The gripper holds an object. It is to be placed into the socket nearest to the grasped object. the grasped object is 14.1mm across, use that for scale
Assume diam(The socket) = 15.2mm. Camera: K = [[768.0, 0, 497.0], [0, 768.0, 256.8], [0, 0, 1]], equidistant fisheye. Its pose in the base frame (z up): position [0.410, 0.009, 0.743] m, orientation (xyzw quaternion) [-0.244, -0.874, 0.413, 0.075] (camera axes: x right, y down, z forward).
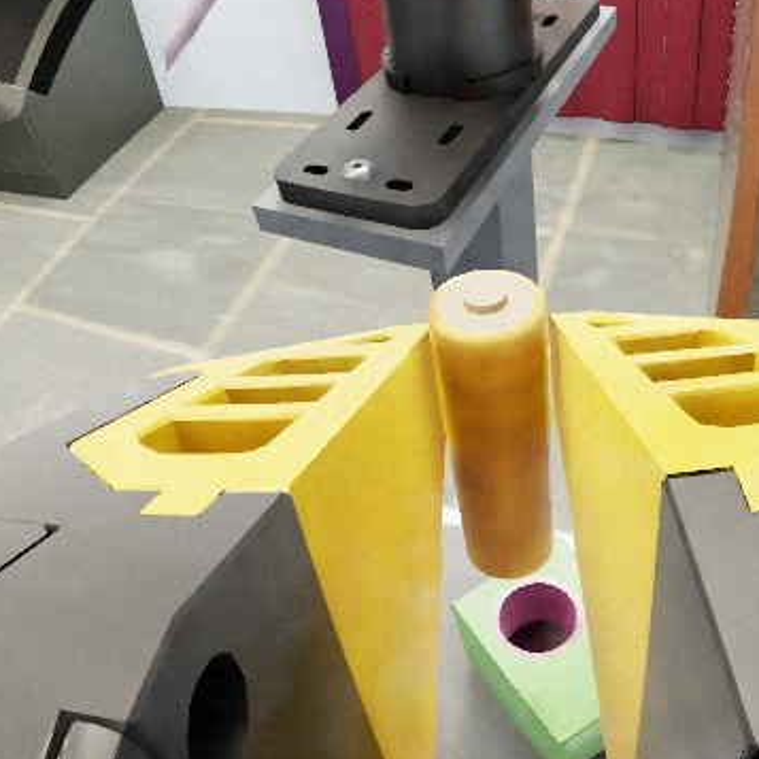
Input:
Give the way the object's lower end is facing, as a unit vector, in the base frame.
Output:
[0.06, 0.11, -0.99]
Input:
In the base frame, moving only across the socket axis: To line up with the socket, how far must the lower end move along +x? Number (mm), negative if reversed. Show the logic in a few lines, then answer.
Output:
Move right ≈ 3.6 mm, along [-0.90, 0.43, 0.00]
Move farther from the camera ≈ -0.3 mm, along [-0.43, -0.90, 0.00]
x: 3.6 × -0.9 + -0.3 × -0.43 = -3.1 mm
=> -3.1
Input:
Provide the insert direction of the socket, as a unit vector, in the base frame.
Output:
[0.00, 0.00, -1.00]
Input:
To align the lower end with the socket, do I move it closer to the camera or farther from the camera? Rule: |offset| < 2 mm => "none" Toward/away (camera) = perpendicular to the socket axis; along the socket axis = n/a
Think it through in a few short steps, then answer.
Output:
Lower end at (510, 545), socket at (537, 617)
Gap along the axis ≈ 30.5 mm
Pushed straight in, it lands at (519, 617)
Its miss has a component of 1.6 px farther from the camera
Scale that way ≈ 4.63 px/mm
Offset = 1.6 / 4.63 = 0.3 mm
=> none
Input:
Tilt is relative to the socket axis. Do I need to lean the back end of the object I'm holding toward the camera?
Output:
Yes.
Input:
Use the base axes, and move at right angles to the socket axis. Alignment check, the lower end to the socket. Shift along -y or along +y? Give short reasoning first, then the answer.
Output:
Move right ≈ 3.6 mm, along [-0.90, 0.43, 0.00]
Move farther from the camera ≈ -0.3 mm, along [-0.43, -0.90, 0.00]
y: 3.6 × 0.43 + -0.3 × -0.9 = 1.8 mm
=> +y
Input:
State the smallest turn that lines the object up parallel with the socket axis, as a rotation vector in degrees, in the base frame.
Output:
[-7, 3, 0]
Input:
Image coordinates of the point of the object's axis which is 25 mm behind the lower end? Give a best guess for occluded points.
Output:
(499, 441)
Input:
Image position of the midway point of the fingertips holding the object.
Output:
(492, 357)
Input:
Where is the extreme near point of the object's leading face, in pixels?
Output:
(513, 582)
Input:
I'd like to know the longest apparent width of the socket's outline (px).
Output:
79
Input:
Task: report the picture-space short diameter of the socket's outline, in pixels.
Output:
70
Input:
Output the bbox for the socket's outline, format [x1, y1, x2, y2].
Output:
[498, 582, 577, 652]
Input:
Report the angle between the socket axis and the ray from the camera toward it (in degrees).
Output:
23
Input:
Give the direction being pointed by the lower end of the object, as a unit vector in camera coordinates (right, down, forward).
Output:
[0.07, 0.84, 0.54]
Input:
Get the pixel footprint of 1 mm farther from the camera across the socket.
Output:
4.6
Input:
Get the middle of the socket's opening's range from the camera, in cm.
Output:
15.3 cm
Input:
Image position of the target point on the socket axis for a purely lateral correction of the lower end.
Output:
(532, 545)
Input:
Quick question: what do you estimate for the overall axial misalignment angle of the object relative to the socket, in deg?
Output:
7
